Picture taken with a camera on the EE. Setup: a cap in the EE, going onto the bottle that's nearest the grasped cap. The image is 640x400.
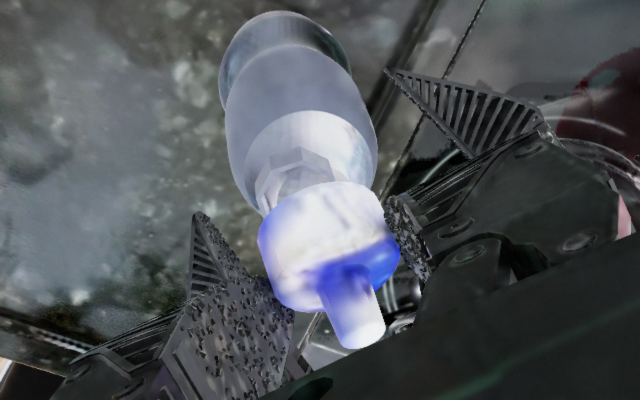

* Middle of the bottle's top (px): (299, 200)
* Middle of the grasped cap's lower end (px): (318, 224)
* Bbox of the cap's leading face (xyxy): [256, 179, 379, 263]
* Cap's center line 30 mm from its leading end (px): (362, 333)
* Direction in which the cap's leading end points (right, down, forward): [-0.30, -0.74, 0.60]
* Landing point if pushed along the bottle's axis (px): (304, 168)
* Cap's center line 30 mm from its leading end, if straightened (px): (334, 287)

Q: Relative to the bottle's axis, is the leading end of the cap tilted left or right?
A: Left

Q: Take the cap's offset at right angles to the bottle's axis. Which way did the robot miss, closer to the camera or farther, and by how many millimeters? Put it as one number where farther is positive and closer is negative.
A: -9.4 mm

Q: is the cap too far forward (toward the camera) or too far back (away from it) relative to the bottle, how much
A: too far forward, 9.4 mm

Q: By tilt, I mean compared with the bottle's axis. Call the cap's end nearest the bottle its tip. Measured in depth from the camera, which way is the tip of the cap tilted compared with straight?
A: Toward the camera
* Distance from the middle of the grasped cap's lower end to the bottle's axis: 10.1 mm
